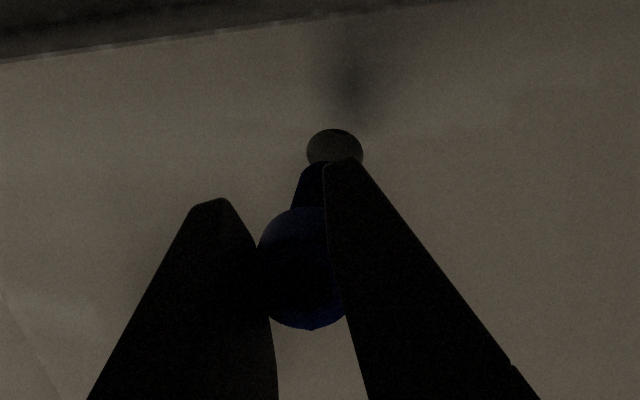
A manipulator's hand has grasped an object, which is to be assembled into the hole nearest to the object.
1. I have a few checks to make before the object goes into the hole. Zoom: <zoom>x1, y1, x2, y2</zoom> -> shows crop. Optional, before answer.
<zoom>190, 40, 490, 340</zoom>
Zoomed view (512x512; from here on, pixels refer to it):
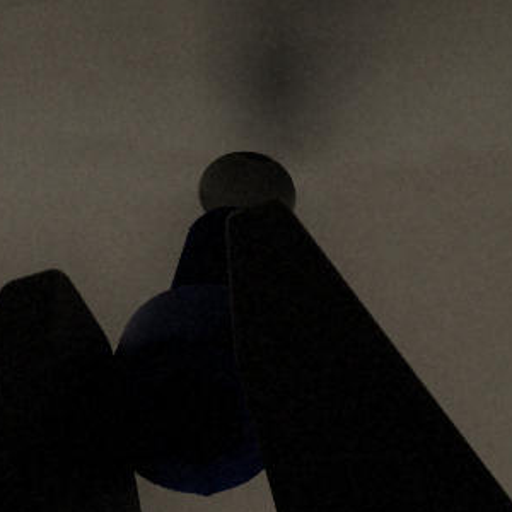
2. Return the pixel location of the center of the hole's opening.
x=247, y=194
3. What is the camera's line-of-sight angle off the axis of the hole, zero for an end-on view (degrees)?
32
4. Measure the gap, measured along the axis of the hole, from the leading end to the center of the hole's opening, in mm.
9.0
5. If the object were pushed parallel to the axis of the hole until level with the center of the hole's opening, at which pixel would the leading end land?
x=245, y=193
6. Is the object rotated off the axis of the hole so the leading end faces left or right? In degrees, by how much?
0°
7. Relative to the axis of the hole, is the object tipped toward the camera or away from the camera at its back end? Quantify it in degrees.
10° toward
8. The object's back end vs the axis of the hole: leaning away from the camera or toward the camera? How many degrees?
10° toward
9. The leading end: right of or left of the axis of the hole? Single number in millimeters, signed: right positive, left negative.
-0.2
